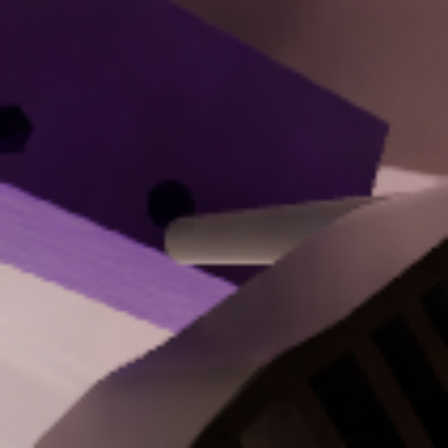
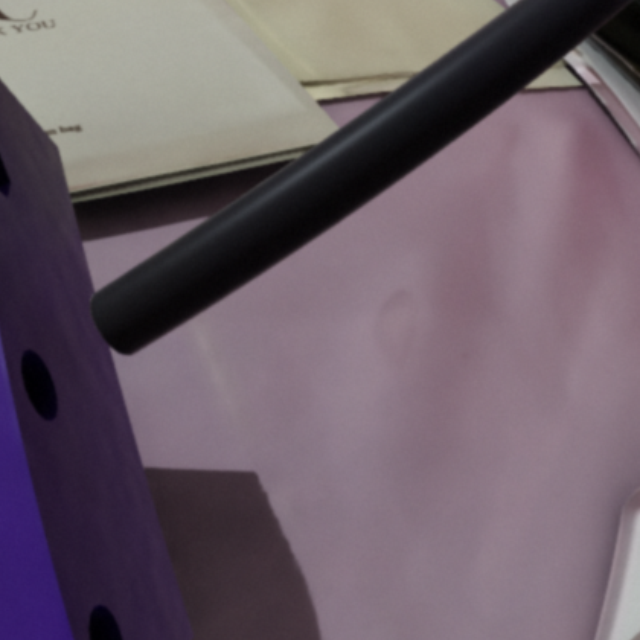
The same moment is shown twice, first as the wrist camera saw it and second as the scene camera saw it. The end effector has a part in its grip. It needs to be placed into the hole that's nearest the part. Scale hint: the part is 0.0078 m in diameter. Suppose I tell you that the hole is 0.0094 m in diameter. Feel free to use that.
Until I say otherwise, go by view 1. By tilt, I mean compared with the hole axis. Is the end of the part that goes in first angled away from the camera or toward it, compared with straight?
away
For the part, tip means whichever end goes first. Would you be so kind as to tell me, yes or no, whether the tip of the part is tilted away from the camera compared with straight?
Yes
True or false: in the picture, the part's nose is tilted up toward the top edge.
True
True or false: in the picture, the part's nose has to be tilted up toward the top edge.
False
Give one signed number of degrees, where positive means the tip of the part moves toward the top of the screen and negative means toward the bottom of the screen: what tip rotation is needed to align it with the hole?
-2
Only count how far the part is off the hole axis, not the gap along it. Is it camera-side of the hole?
Yes.
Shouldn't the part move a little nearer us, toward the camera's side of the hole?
No
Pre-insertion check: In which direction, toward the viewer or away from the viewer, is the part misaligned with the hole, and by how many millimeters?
Toward the viewer, 5.8 mm
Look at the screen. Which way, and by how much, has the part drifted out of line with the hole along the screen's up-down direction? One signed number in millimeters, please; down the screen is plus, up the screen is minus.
+6.4 mm
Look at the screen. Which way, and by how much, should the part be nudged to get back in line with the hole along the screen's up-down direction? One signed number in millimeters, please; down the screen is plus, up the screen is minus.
-6.4 mm
